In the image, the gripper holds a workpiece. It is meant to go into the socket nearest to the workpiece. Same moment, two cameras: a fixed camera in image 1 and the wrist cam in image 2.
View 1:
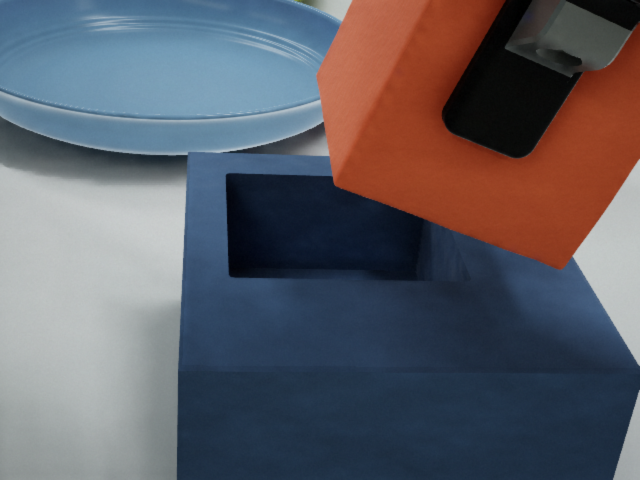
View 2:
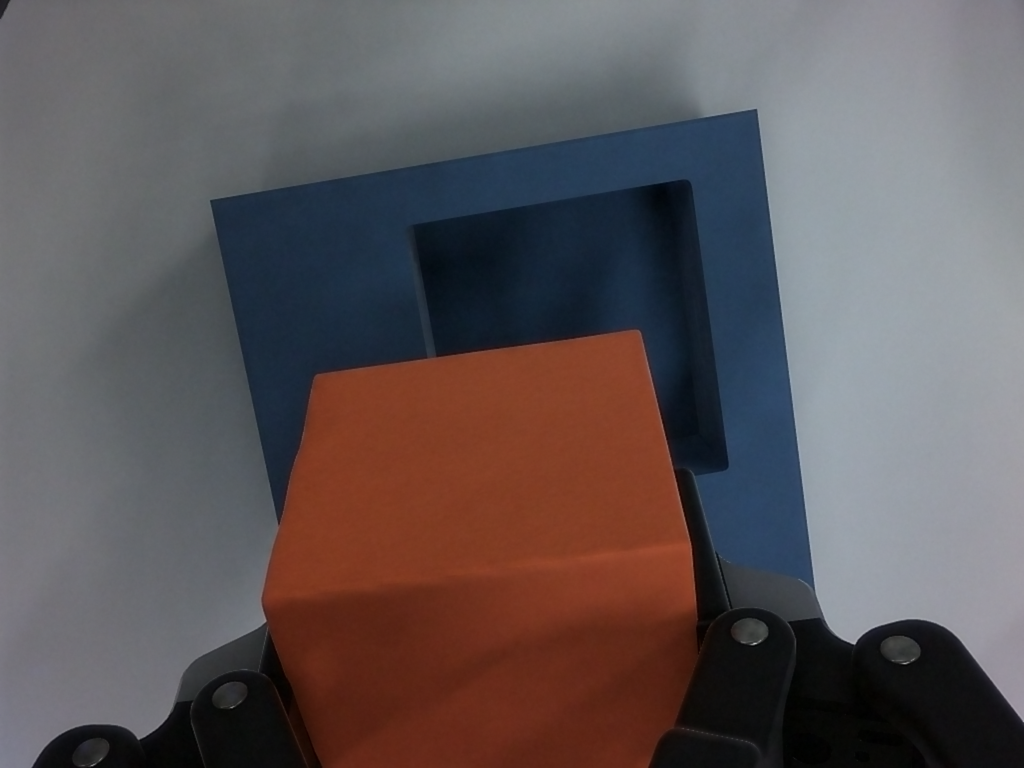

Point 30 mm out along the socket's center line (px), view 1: (349, 125)

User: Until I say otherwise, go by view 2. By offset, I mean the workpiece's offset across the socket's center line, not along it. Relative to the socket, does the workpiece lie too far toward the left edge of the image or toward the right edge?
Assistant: It lies too far toward the left edge.
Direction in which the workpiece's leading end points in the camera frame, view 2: [-0.03, -0.53, 0.85]
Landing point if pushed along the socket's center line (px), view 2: (498, 452)
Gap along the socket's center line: 26.8 mm

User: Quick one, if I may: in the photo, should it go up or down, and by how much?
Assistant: Up, 22.1 mm

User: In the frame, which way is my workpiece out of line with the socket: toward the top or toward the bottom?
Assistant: bottom
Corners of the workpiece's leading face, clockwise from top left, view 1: (314, 76), (506, 155), (563, 274), (332, 186)
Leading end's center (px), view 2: (501, 486)
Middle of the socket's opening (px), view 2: (570, 351)
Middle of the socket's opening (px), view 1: (339, 223)

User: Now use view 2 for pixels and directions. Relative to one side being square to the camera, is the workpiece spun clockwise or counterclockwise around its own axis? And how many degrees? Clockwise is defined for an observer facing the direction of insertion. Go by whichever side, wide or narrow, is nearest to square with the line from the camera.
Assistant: Counterclockwise, 7°

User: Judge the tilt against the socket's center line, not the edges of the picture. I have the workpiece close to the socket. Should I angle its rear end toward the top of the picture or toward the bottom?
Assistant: Top
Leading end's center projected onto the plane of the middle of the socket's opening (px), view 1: (417, 258)
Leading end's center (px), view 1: (431, 169)

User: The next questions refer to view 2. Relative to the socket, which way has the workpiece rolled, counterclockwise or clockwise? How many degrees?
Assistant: 0°

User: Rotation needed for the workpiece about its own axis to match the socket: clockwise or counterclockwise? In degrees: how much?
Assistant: 0°
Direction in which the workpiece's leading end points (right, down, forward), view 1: [-0.43, 0.77, 0.47]

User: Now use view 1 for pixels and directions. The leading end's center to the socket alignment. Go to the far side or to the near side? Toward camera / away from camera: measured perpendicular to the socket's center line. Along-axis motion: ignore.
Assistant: Far side

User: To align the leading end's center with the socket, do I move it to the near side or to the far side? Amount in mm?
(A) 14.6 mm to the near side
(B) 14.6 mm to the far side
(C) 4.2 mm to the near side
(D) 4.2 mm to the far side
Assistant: B
